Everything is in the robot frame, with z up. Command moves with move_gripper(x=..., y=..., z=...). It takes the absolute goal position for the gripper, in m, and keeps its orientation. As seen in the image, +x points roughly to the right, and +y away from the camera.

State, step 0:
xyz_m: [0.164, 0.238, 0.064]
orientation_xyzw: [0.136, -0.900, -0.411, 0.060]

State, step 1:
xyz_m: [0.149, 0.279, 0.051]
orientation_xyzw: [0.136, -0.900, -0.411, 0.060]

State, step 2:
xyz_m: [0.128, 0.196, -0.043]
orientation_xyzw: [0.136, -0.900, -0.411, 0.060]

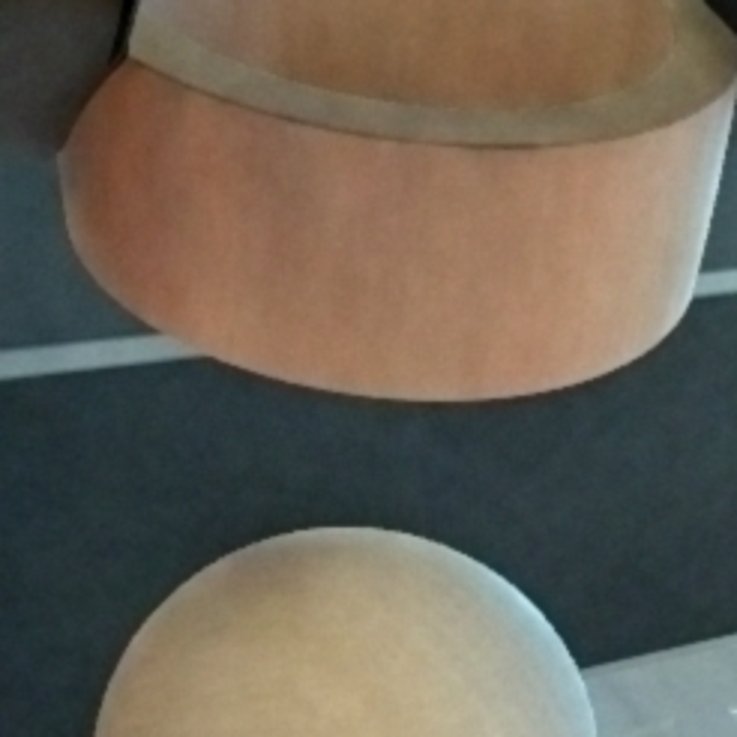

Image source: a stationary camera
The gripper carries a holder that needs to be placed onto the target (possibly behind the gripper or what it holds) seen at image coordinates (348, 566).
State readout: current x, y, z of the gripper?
[0.128, 0.196, -0.043]
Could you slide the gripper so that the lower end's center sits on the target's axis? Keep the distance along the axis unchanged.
move_gripper(x=0.125, y=0.197, z=-0.043)
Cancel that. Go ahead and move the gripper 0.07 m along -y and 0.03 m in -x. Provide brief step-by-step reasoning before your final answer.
Now at [0.128, 0.196, -0.043]
Move by [-0.030, -0.070, 0.000]
x: 0.128 - 0.030 = 0.098
y: 0.196 - 0.070 = 0.126
z: -0.043 + 0.000 = -0.043
Answer: move_gripper(x=0.098, y=0.126, z=-0.043)
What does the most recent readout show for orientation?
[0.136, -0.900, -0.411, 0.060]
